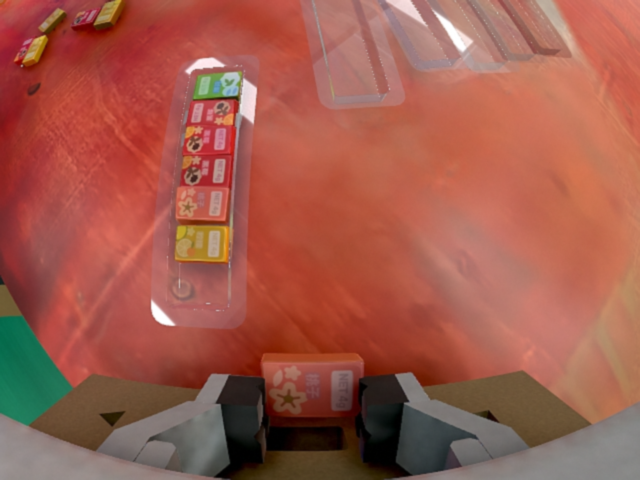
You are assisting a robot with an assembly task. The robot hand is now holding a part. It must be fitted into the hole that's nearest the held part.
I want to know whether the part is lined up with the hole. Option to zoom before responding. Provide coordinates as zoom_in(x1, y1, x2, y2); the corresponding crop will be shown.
zoom_in(170, 200, 450, 480)
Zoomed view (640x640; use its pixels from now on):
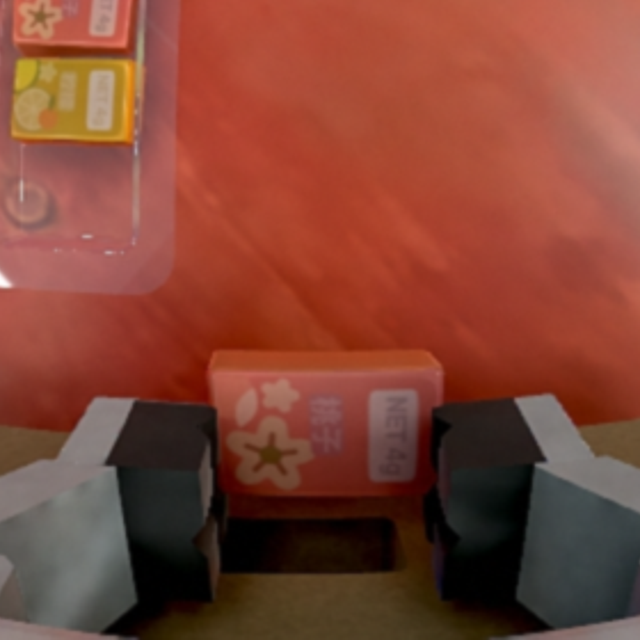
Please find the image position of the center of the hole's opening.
(281, 545)
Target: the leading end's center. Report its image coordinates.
(325, 492)
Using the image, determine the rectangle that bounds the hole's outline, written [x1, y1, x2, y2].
[152, 514, 408, 571]
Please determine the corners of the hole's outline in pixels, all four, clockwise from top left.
(167, 514), (399, 516), (408, 571), (152, 568)
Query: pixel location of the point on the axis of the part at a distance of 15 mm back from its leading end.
(323, 380)
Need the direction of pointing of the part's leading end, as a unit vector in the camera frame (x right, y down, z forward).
[0.00, 1.00, 0.00]
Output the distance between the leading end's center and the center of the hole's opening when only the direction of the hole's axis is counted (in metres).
0.0095 m
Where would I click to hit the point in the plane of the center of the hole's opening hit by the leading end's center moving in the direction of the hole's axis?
(326, 550)
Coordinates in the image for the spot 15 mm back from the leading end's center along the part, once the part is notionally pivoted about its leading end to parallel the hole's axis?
(323, 385)
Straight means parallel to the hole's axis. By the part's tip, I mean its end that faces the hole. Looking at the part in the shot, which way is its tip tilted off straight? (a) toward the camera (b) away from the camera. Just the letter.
a
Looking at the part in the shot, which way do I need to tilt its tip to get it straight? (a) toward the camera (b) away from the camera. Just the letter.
b
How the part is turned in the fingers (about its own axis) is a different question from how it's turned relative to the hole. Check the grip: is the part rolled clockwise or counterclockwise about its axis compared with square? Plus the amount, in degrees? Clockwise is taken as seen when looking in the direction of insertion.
0°
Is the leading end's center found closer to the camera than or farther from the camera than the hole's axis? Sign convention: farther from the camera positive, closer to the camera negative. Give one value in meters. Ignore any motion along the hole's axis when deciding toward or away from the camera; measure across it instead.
-0.0012
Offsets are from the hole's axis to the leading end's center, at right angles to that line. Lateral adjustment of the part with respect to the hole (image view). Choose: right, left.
Left
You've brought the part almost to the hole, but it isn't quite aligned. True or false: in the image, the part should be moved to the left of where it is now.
True
